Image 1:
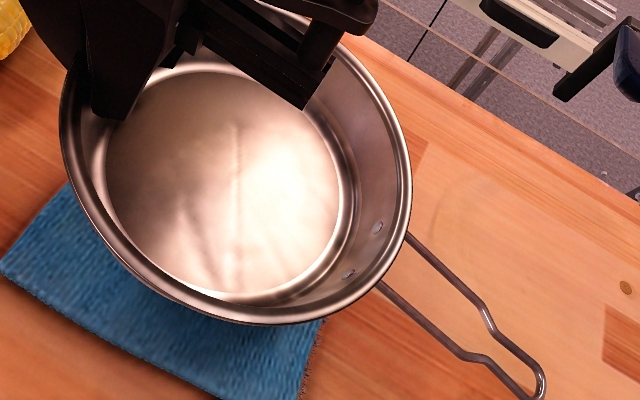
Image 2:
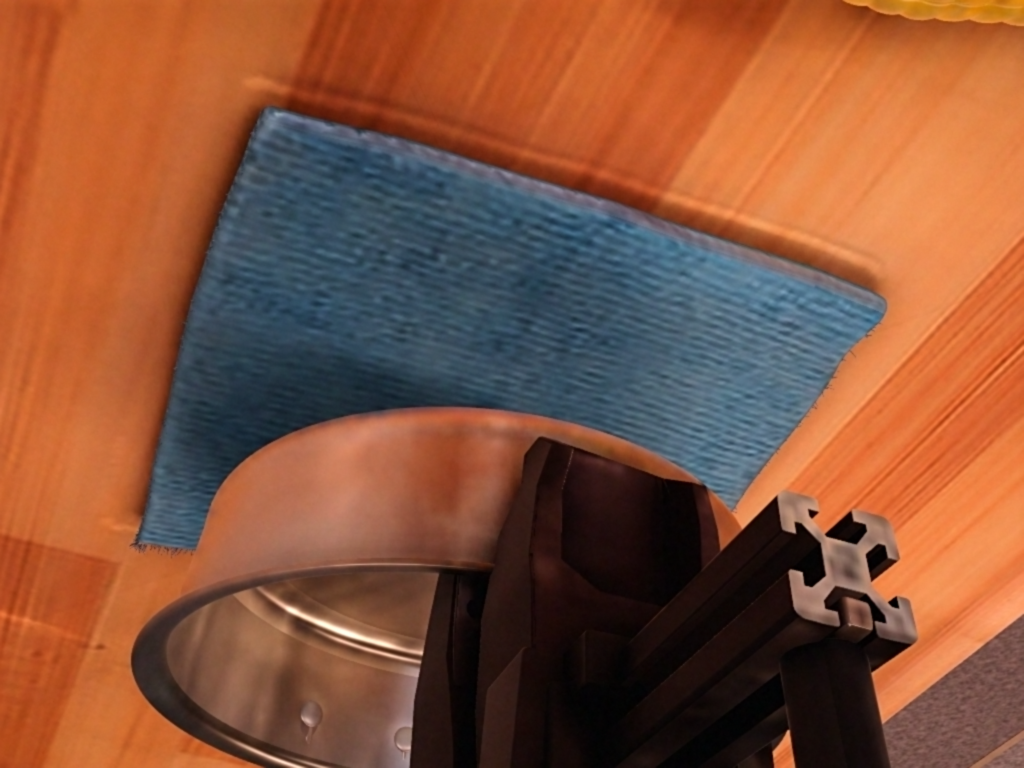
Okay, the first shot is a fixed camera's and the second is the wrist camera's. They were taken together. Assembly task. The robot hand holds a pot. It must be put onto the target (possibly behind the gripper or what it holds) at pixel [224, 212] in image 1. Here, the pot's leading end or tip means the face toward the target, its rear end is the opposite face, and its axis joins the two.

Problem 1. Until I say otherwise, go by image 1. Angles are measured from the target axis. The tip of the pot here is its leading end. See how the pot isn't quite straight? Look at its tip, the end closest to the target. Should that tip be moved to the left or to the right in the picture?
Right
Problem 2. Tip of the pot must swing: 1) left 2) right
2
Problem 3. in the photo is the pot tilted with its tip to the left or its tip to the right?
left
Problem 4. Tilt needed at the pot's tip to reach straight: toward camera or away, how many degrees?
Toward, 5°
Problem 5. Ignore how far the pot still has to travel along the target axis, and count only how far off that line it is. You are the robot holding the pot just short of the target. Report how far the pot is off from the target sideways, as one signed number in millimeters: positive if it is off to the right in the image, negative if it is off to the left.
+1 mm
